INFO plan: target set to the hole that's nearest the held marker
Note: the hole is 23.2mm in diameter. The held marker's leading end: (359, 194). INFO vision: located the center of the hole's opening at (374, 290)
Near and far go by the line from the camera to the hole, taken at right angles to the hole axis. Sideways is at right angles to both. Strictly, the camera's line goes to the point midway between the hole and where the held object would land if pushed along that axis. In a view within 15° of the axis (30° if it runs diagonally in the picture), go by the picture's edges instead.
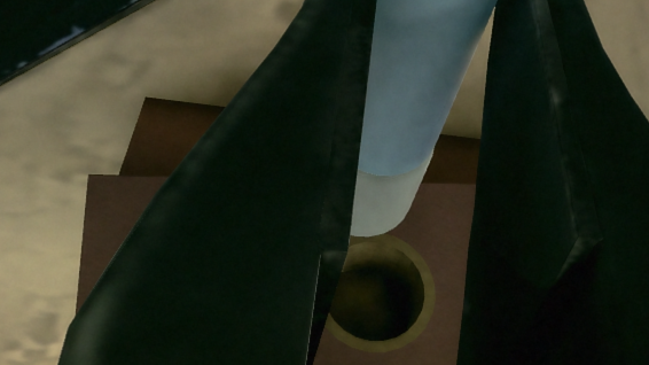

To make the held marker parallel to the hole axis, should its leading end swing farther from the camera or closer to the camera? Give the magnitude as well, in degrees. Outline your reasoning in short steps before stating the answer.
Leading end at (359, 194)
50 mm back along its center line: (407, 46)
If it were straight, that would be at (405, 68)
The difference has a component of 21.1 px farther from the camera
At about 5.43 px/mm, that's 21.1 / 5.43 = 3.9 mm
Its rear end leans asin(3.9 / 50) = 4° that way, so its leading end points closer to the camera
Answer: Farther, 4 degrees

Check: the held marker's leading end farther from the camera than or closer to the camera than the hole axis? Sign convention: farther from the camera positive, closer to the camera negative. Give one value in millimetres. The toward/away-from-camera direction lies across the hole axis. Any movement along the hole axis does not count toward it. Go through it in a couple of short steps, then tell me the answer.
Leading end at (359, 194), hole at (374, 290)
Gap along the axis ≈ 33.0 mm
Pushed straight in, it lands at (339, 250)
Its miss has a component of 22.7 px farther from the camera
Scale that way ≈ 4.12 px/mm
Offset = 22.7 / 4.12 = 5.5 mm
Answer: 5.5

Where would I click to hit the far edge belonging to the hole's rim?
(392, 246)

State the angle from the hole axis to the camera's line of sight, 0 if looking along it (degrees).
20 degrees

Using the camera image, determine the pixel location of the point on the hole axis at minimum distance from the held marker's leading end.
(400, 239)
